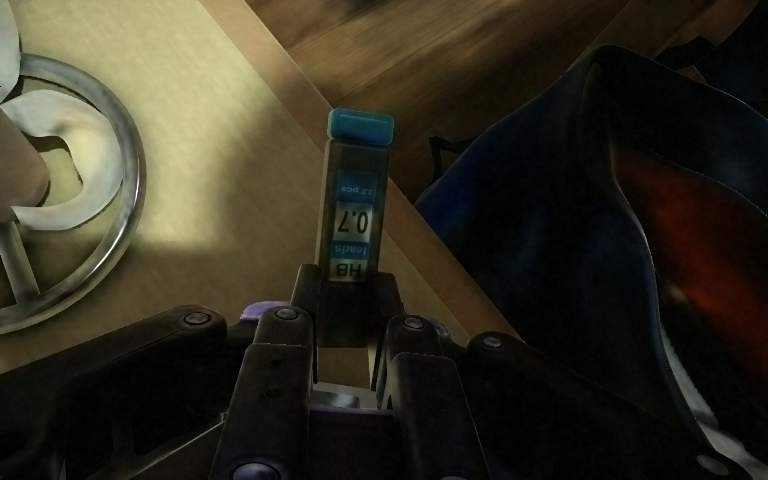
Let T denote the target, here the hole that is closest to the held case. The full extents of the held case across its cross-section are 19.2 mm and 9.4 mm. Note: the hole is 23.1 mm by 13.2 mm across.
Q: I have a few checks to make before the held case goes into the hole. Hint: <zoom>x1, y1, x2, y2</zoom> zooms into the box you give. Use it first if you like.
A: <zoom>160, 100, 490, 430</zoom>
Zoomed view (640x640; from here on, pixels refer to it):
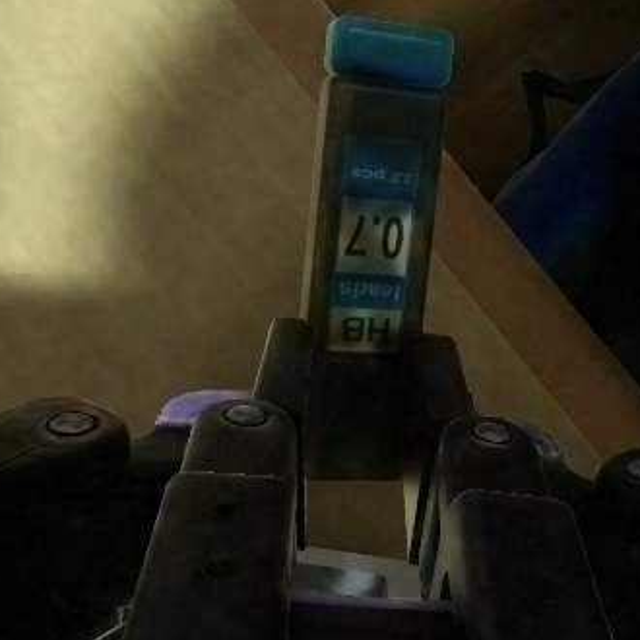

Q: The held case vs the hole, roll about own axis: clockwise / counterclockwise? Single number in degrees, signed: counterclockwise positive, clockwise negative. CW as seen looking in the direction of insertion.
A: +11

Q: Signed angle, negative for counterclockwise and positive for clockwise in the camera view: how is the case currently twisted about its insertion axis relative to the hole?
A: -11°

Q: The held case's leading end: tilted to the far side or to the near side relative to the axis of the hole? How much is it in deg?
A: far side, 2°

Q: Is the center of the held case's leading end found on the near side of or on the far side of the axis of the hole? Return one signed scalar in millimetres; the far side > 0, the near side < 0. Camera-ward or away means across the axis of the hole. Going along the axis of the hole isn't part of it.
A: 0

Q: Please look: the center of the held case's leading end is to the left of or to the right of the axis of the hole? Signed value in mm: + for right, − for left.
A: 0

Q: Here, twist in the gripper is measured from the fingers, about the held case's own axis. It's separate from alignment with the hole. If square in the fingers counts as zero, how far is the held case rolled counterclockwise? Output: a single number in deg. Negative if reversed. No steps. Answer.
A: +12

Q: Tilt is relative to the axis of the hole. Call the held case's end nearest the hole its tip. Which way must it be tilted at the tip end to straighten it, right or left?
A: left

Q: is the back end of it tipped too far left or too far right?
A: left

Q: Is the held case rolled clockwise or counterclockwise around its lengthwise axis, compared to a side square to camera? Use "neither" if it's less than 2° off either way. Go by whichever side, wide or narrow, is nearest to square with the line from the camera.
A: counterclockwise

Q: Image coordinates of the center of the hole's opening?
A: (321,582)

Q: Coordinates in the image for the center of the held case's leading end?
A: (345,473)

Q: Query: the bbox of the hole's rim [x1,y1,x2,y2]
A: [251, 556, 390, 610]

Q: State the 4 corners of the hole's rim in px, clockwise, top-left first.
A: (257,556), (386,575), (390,610), (251,590)

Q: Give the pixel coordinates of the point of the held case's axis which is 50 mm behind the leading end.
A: (375,178)

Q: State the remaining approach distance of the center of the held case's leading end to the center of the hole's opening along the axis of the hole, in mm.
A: 20 mm

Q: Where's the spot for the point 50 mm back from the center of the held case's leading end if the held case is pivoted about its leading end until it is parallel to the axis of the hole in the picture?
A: (401,181)

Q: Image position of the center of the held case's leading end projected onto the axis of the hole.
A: (342,473)

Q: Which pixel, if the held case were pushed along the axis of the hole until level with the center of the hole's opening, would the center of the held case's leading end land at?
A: (324,582)
